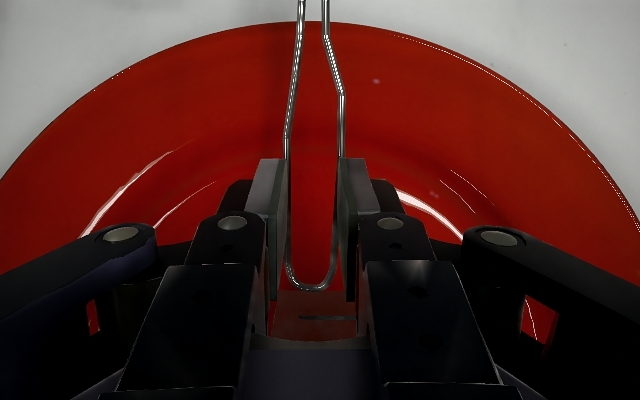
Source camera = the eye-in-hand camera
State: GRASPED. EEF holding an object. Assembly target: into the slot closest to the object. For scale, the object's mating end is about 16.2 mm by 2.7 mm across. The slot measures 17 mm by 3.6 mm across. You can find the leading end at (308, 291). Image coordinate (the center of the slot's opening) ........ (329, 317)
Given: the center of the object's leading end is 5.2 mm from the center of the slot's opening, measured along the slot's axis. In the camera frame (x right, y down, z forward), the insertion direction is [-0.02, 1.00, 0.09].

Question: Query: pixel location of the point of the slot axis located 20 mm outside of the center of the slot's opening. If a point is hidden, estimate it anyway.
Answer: (330, 246)
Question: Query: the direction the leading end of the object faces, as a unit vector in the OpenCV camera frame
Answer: [-0.03, 0.96, 0.26]
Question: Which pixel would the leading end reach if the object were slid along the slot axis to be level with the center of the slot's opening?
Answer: (308, 308)
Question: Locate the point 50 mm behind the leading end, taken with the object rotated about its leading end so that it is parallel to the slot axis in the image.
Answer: (312, 117)
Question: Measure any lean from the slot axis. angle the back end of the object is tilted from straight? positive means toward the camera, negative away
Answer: +10.0°
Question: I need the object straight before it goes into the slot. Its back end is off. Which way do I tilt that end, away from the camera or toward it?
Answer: Away from the camera.
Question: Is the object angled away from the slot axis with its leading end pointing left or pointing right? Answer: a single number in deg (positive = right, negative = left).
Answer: -0.5
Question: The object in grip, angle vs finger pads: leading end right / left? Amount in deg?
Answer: Left, 1.3°
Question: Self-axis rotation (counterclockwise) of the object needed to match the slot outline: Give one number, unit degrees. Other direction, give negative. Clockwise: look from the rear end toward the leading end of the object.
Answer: 15.6
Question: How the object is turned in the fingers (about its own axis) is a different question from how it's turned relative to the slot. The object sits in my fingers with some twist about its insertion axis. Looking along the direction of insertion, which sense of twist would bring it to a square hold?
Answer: Counterclockwise
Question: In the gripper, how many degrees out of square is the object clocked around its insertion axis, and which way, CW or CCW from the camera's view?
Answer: 14.8° CW
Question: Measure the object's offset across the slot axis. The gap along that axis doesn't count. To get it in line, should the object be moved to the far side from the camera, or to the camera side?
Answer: To the camera side, 8 mm.
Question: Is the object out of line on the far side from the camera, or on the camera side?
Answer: On the far side from the camera, 8 mm.
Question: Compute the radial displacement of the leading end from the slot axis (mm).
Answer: 10 mm
